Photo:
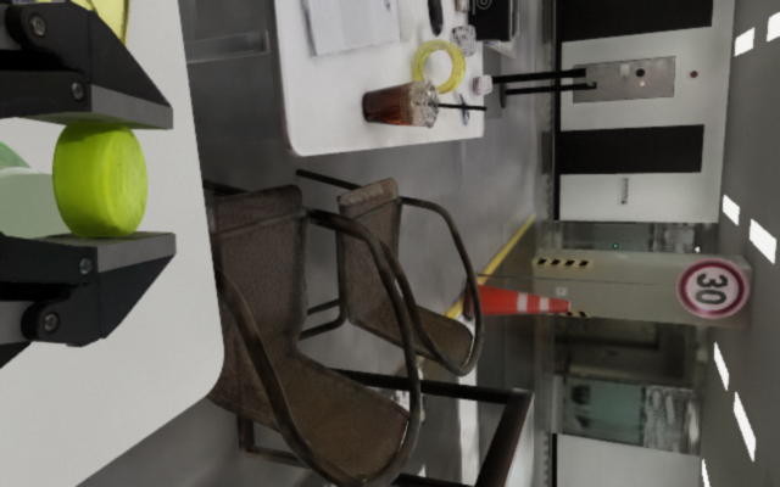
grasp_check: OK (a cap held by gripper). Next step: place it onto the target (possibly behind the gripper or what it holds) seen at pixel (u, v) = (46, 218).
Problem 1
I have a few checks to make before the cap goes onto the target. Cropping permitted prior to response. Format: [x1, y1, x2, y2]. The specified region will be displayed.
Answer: [0, 50, 290, 340]
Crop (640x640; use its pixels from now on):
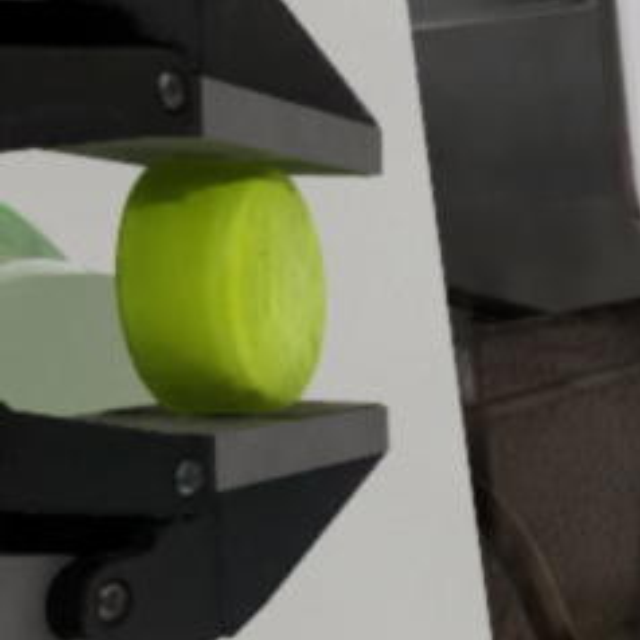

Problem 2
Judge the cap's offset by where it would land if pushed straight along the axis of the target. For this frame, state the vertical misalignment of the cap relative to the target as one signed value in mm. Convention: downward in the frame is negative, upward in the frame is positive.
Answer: +10.5 mm

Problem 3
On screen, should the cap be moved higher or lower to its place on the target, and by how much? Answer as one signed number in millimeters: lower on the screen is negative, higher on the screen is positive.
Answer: -10.5 mm

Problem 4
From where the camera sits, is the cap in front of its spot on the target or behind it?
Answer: in front

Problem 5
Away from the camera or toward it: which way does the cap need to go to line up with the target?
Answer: away

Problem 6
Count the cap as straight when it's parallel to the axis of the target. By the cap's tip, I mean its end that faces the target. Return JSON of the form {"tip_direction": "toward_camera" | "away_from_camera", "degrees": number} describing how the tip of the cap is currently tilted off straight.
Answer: {"tip_direction": "toward_camera", "degrees": 27}

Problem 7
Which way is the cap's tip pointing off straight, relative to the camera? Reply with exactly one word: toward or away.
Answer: toward

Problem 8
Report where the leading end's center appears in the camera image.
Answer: [184, 287]

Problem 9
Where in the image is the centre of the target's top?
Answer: [101, 372]

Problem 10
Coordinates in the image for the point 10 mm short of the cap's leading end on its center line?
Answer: [271, 288]

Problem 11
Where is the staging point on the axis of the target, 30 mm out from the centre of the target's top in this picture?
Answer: [270, 375]

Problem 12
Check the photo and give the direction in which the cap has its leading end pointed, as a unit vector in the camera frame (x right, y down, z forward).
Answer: [-1.00, 0.01, -0.08]

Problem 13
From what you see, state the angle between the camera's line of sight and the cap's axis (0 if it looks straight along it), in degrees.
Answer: 65

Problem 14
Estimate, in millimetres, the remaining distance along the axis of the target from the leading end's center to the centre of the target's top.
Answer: 22.0 mm

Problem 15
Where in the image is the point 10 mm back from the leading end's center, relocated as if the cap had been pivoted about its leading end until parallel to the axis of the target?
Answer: [245, 286]

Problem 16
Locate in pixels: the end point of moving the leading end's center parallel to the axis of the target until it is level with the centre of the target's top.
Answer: [62, 290]

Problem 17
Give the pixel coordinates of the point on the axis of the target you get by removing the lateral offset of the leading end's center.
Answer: [222, 374]
